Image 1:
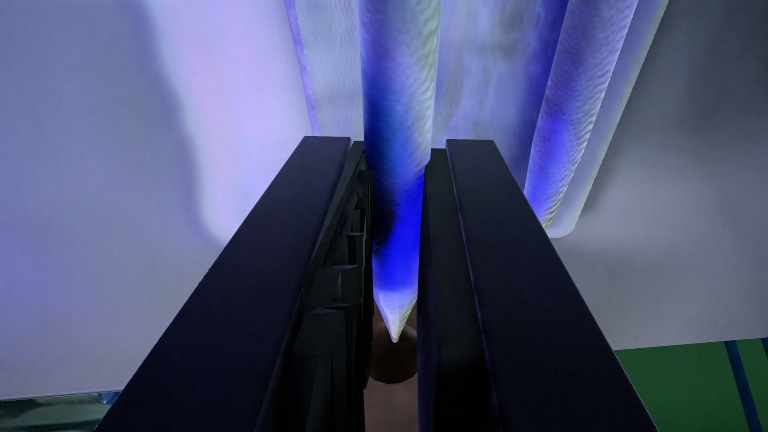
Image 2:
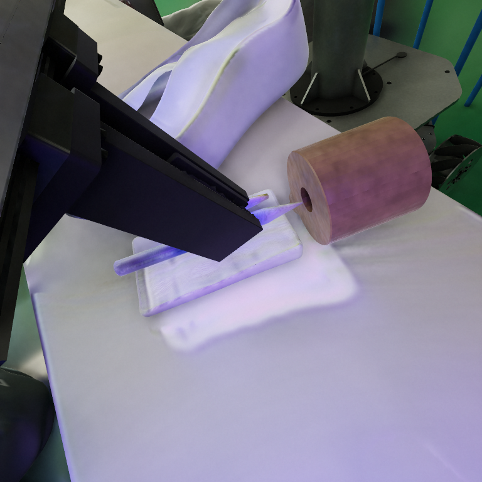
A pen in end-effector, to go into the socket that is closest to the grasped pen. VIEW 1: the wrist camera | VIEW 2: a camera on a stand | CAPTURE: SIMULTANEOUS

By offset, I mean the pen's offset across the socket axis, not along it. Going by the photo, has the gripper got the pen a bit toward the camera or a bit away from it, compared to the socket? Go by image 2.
A bit away from the camera, 1.8 mm.
